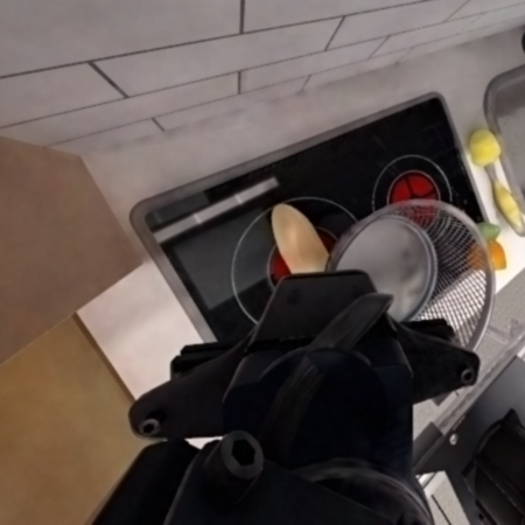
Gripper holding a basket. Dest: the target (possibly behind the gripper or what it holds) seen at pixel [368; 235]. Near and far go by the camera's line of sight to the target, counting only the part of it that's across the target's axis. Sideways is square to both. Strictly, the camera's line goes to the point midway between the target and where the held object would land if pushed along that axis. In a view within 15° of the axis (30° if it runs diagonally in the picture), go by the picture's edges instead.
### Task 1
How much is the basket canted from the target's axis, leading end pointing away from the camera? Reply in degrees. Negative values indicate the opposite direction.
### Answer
+2
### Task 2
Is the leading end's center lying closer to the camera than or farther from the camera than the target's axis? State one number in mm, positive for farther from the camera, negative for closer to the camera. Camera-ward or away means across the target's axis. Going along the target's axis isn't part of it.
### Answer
-4
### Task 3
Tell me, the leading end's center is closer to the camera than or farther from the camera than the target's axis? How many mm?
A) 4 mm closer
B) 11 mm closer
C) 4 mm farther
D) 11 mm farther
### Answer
A
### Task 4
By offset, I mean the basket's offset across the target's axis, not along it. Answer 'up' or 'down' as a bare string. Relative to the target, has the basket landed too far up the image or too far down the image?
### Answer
down
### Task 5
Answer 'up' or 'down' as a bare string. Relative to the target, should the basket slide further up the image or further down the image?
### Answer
up
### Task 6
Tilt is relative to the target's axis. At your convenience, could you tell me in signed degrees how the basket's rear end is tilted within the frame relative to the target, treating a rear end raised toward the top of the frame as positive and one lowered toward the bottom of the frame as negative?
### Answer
-4°
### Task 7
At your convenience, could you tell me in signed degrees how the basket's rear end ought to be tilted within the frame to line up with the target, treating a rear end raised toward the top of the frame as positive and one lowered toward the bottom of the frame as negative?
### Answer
+4°
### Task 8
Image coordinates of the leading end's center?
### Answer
[382, 272]
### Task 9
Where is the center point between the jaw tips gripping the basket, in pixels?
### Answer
[325, 303]
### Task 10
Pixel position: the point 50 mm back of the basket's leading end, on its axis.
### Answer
[419, 300]
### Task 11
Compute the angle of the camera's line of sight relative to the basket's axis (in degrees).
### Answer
30 degrees
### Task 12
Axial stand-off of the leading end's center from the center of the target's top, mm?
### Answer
52 mm
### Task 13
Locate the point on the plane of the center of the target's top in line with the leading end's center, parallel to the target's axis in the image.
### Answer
[355, 258]
